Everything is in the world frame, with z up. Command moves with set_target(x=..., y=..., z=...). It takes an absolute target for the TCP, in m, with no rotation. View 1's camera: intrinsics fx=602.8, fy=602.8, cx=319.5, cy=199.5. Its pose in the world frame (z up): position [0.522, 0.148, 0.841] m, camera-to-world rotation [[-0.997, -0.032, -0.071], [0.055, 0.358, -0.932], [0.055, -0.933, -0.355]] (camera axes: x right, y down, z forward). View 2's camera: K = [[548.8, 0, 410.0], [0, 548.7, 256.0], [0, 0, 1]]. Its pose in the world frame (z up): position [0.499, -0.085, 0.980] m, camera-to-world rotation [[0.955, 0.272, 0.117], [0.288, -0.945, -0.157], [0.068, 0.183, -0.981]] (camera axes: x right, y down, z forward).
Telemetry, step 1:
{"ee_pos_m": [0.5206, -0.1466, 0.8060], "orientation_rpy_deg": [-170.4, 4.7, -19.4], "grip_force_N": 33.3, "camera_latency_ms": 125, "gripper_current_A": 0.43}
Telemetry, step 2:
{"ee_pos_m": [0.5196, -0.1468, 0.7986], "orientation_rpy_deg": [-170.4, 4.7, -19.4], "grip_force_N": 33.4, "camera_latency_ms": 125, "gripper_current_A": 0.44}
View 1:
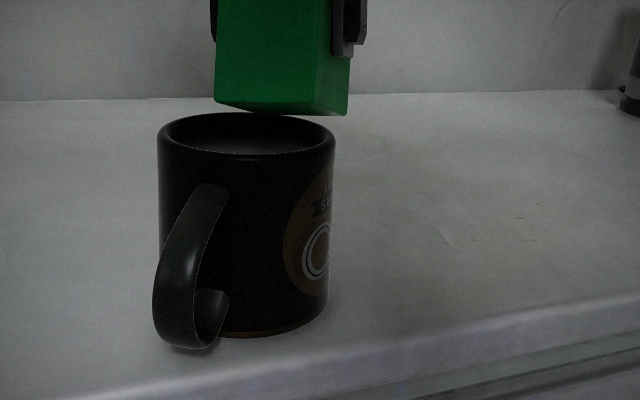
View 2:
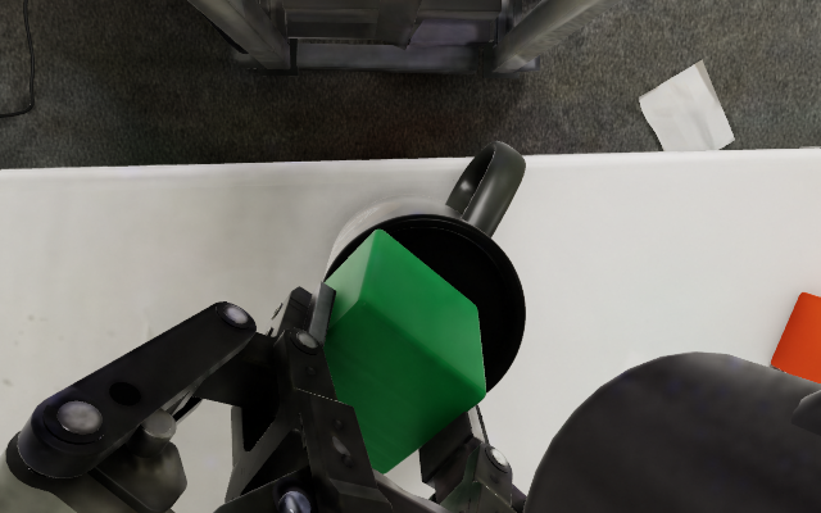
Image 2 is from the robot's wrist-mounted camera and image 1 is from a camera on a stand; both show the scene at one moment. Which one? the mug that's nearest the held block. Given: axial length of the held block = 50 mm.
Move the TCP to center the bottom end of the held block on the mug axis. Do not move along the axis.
set_target(x=0.5366, y=-0.1515, z=0.7986)
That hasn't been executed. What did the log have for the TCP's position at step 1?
[0.5206, -0.1466, 0.8060]
